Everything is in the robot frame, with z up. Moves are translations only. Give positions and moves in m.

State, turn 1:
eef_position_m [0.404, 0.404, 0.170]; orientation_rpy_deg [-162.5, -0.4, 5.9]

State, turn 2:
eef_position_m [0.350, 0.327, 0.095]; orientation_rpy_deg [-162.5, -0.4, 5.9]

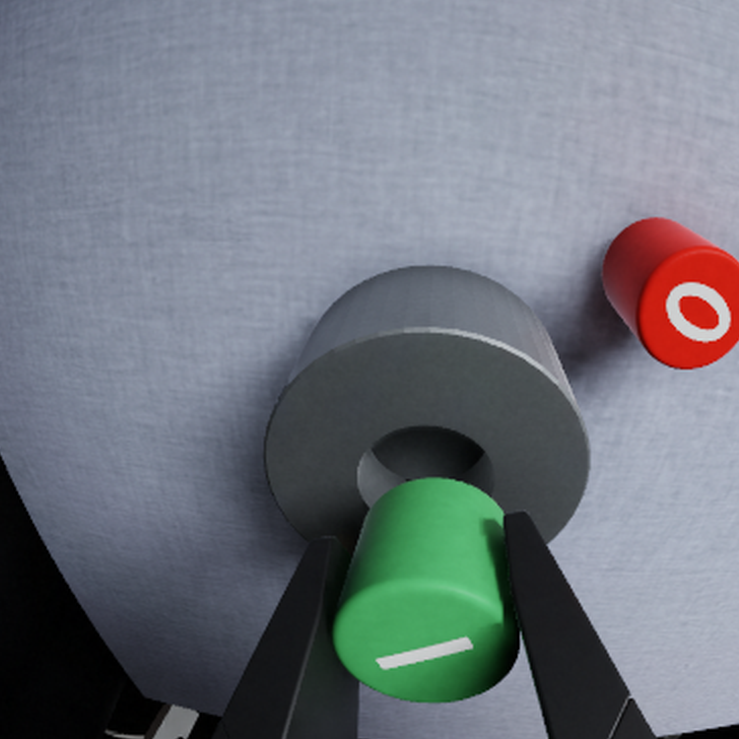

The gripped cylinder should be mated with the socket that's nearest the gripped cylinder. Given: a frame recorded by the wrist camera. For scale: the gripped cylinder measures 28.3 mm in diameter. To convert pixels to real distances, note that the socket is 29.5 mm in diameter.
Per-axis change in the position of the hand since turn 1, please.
[-0.054, -0.077, -0.075]
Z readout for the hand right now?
0.095
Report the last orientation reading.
[-162.5, -0.4, 5.9]
